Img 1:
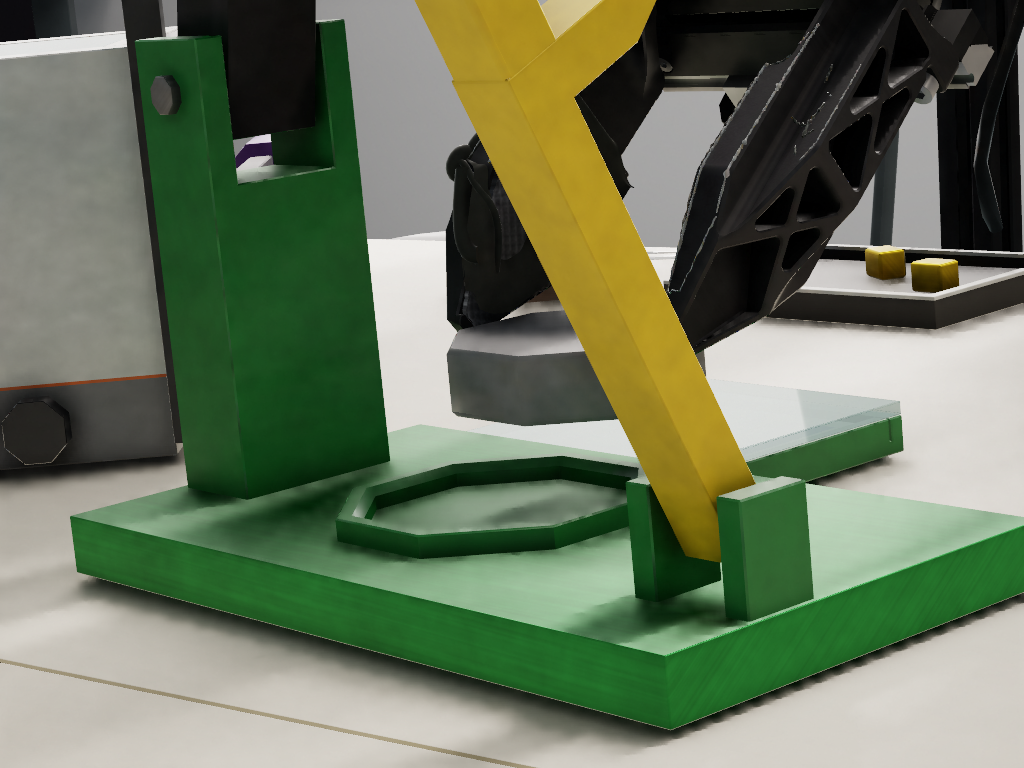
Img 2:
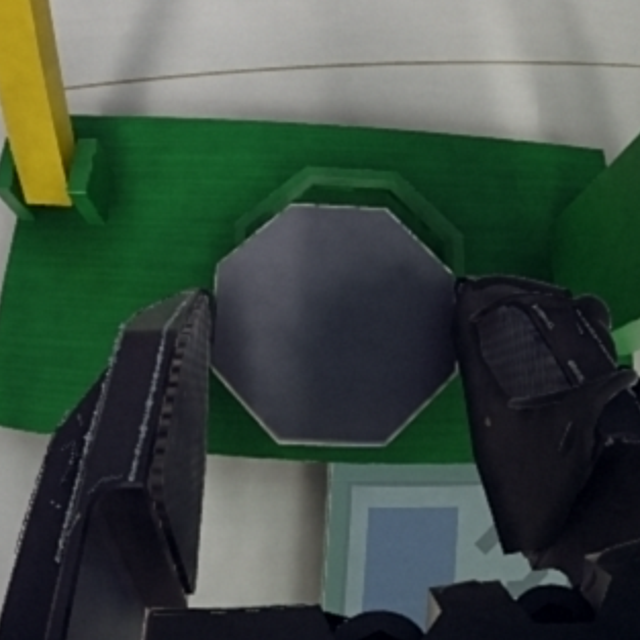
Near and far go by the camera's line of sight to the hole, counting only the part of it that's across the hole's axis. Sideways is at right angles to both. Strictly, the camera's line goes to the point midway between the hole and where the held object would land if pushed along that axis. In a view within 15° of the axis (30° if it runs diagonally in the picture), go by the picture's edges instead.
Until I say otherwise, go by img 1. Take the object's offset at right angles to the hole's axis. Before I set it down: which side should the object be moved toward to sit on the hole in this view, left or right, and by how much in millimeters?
Left, 16 millimeters
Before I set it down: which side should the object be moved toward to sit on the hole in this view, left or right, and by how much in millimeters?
Left, 16 millimeters
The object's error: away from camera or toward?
Away from the camera.
